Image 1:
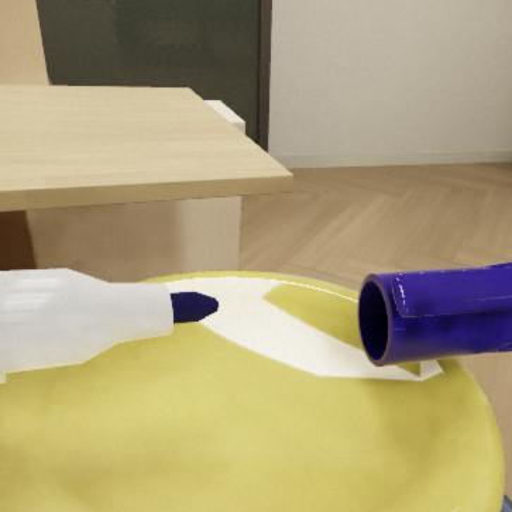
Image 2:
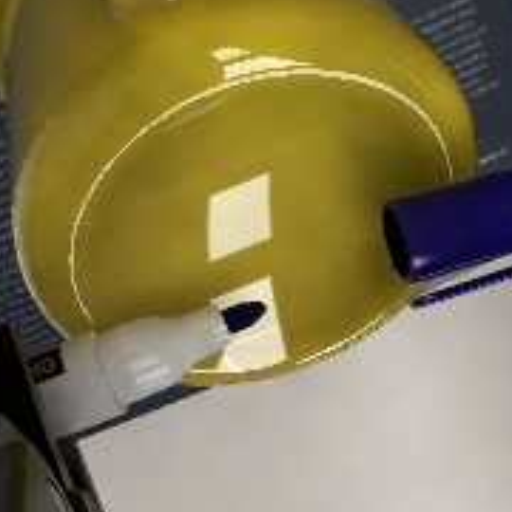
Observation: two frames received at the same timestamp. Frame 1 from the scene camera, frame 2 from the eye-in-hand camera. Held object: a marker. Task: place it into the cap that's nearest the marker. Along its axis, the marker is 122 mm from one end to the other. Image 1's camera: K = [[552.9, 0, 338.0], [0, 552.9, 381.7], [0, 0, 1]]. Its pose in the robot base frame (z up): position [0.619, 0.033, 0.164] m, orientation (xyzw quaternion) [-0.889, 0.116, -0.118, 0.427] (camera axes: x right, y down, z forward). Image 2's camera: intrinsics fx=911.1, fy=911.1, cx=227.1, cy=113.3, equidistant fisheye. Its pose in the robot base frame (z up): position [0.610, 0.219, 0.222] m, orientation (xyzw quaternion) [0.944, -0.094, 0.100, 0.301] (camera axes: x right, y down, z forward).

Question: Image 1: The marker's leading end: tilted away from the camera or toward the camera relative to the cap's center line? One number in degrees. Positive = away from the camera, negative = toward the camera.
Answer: 10

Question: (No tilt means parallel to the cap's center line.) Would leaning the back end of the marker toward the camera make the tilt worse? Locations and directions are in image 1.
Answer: Yes

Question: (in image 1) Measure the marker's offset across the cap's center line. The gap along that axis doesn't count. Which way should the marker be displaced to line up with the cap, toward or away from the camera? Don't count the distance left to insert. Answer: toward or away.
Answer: away
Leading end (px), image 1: (219, 304)
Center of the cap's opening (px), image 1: (372, 320)
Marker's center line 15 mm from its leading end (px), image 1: (110, 313)
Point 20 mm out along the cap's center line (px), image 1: (254, 332)
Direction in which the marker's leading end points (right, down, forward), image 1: [0.88, -0.14, 0.45]
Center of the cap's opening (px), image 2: (396, 242)
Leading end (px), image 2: (266, 305)
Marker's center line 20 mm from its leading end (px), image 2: (156, 352)
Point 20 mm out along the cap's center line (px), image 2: (287, 271)
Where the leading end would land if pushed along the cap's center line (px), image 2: (408, 267)
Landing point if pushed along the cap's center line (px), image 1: (378, 291)

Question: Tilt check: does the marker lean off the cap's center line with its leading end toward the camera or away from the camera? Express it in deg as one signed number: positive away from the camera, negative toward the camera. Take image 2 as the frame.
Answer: -3

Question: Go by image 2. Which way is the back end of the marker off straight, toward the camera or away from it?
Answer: Away from the camera, by 3°.

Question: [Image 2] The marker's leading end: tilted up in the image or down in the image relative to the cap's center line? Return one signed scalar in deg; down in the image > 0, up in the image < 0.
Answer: -9

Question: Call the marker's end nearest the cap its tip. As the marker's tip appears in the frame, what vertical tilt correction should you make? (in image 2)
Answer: Tip tilted down

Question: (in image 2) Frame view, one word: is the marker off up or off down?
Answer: down

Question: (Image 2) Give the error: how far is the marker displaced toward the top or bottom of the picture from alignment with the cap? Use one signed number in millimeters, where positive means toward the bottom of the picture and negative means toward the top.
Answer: +4.7 mm
